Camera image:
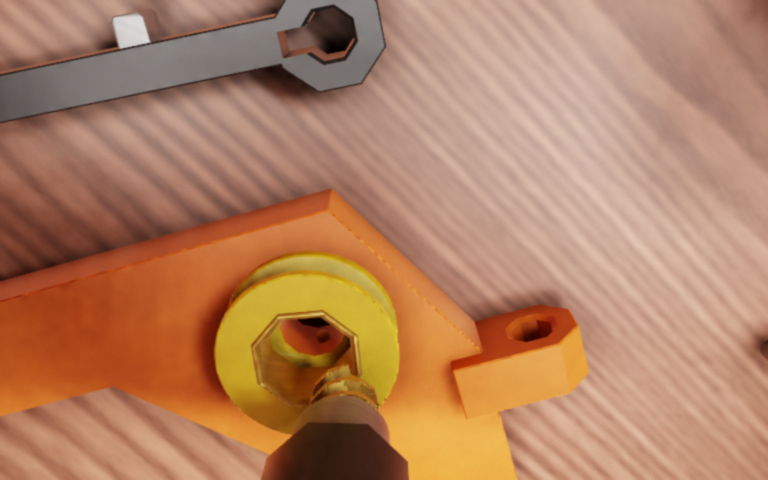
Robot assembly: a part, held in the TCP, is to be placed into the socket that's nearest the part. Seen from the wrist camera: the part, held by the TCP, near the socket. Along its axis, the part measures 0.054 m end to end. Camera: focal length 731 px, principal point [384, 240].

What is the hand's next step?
Tilt the part's back end 4° away from the camera, pivoting on its leading end. Move the part 7.6 mm left and 4.7 mm towards the camera. Then slide it straight in.
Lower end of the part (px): [345, 392]
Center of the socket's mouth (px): [306, 360]
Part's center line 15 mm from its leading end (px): [341, 437]
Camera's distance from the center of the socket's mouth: 13.6 cm
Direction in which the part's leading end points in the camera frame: [-0.01, -0.28, 0.96]
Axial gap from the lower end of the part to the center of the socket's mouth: 2.0 mm
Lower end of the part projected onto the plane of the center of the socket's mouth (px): [345, 386]
